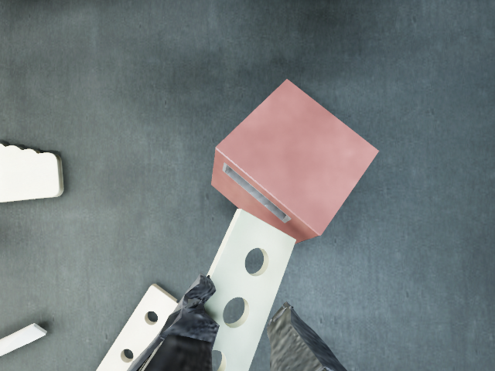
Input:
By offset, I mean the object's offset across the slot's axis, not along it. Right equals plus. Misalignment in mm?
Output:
13 mm

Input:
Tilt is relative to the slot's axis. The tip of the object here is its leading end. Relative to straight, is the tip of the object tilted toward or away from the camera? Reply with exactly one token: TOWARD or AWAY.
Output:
TOWARD

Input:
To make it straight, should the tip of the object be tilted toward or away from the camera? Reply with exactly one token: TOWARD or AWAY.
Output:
AWAY

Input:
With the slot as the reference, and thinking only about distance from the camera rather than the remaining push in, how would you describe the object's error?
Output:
Closer to the camera than the target

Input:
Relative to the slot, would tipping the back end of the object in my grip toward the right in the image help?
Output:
No

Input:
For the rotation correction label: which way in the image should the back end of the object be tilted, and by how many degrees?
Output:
Left, 16°
